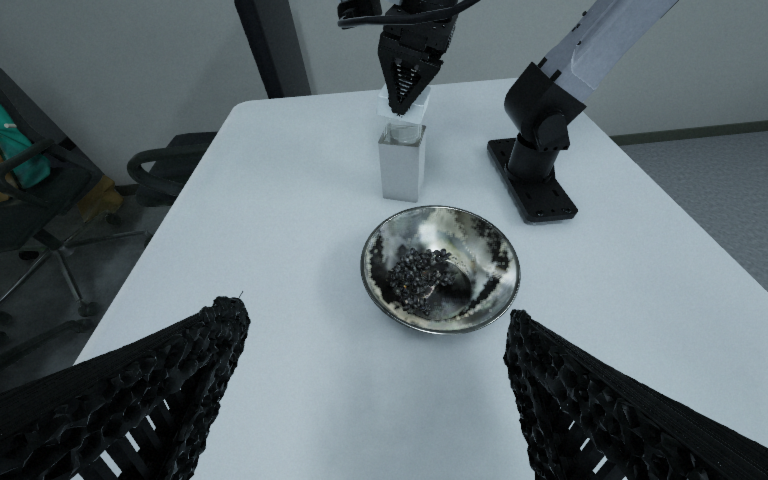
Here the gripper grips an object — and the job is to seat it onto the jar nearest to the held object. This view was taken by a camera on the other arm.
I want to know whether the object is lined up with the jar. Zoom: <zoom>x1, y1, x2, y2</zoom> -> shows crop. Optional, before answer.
<zoom>370, 70, 470, 170</zoom>
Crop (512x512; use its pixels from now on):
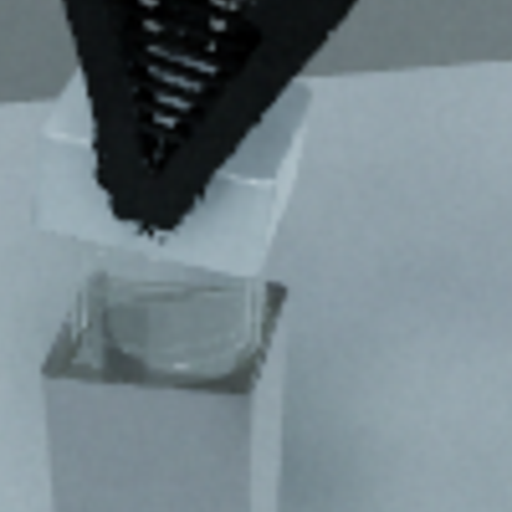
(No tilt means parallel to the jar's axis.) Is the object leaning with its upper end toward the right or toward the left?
Its upper end is leaning toward the right.
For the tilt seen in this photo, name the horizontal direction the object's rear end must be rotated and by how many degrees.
Left, 9°
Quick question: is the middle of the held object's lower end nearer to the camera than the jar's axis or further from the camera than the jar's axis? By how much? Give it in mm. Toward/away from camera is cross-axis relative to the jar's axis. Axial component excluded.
Hard to tell from this view: somewhere between 2.0 mm nearer and 10.0 mm further. A closer look or another angle would help.
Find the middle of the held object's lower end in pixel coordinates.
(167, 200)
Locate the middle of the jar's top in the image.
(166, 257)
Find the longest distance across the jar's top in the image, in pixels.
191
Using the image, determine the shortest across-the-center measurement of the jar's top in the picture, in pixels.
95
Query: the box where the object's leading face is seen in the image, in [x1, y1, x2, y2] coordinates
[26, 128, 296, 281]
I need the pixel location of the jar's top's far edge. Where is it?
(165, 210)
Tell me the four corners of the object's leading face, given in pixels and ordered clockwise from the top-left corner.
(87, 128), (296, 176), (256, 281), (26, 227)
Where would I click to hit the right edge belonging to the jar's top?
(264, 252)
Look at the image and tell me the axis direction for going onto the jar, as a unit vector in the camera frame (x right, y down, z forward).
[0.06, 0.64, 0.76]
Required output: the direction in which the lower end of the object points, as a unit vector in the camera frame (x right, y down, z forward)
[-0.10, 0.63, 0.77]
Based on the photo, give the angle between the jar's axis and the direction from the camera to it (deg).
62
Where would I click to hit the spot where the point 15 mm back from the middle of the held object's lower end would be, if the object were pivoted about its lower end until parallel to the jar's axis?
(166, 142)
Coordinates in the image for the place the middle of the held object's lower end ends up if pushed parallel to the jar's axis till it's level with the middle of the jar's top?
(168, 250)
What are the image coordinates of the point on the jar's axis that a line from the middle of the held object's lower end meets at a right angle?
(165, 207)
